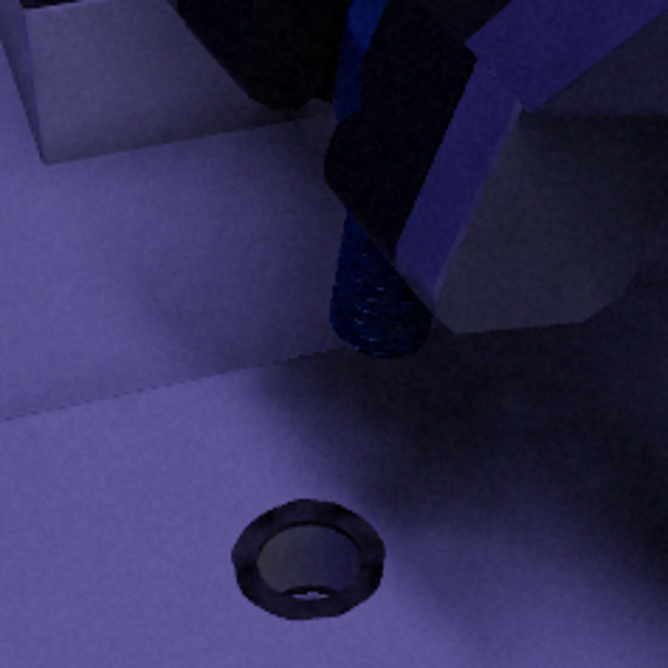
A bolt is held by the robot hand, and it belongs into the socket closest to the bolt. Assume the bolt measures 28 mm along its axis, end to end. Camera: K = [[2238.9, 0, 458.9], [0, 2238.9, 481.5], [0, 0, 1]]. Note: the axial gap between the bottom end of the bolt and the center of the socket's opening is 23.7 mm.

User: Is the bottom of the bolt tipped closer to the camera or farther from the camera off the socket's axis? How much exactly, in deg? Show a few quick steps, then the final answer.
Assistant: If it were straight, the bolt would be seen about 46° from end-on
It's seen about 49° from end-on
Its rear end leans 49 - 46 = 3° farther from the camera, so its bottom points closer to the camera
=> 3° closer
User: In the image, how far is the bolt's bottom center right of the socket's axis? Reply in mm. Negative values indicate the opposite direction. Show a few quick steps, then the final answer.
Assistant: Bottom at (378,326), socket at (309,559)
Gap along the axis ≈ 23.7 mm
Pushed straight in, it lands at (376,527)
Its miss has a component of 67.7 px right
Scale that way ≈ 11.75 px/mm
Offset = 67.7 / 11.75 = 5.8 mm
=> 5.8
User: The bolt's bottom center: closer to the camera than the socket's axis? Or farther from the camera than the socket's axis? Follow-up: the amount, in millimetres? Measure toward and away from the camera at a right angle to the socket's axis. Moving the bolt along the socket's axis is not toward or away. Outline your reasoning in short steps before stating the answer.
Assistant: Bottom at (378,326), socket at (309,559)
Gap along the axis ≈ 23.7 mm
Pushed straight in, it lands at (376,527)
Its miss has a component of 30.7 px farther from the camera
Scale that way ≈ 8.87 px/mm
Offset = 30.7 / 8.87 = 3.5 mm
=> 3.5 mm farther
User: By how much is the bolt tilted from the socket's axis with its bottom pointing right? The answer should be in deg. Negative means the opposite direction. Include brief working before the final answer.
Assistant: Bottom at (378,326)
10 mm back along its center line: (397,227)
If it were straight, that would be at (379,229)
The difference has a component of 17.7 px right
At about 13.38 px/mm, that's 17.7 / 13.38 = 1.3 mm
Its rear end leans asin(1.3 / 10) = 7° that way, so its bottom points left
=> -7
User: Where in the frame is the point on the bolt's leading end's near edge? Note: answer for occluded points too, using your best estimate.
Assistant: (379,361)
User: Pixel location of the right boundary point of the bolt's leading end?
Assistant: (429,331)
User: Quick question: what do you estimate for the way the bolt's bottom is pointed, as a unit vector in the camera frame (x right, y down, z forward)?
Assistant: [-0.17, 0.69, 0.70]
